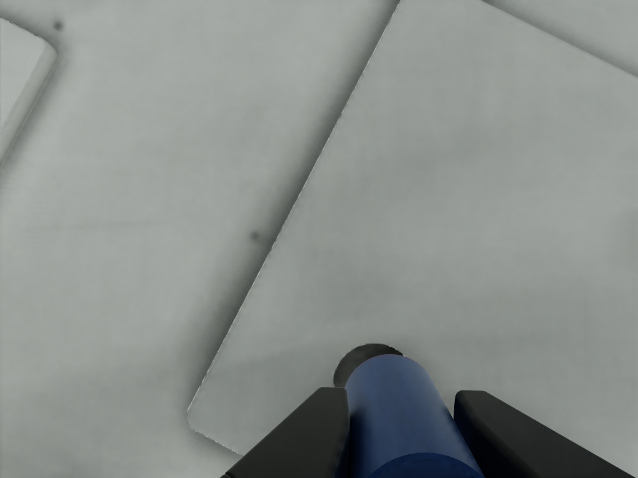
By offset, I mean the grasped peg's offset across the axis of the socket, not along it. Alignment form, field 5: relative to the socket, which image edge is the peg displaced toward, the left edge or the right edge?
Right edge
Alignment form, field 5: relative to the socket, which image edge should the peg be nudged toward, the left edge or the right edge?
Left edge
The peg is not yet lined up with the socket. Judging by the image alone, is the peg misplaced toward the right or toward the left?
Toward the right
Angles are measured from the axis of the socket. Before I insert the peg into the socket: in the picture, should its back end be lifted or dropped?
Lifted
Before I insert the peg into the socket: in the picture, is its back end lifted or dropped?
Dropped
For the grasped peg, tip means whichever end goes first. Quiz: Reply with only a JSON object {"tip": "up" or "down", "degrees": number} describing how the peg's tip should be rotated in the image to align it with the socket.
{"tip": "down", "degrees": 6}
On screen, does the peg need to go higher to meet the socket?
No
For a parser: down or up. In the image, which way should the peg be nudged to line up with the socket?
down
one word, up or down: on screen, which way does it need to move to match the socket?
down
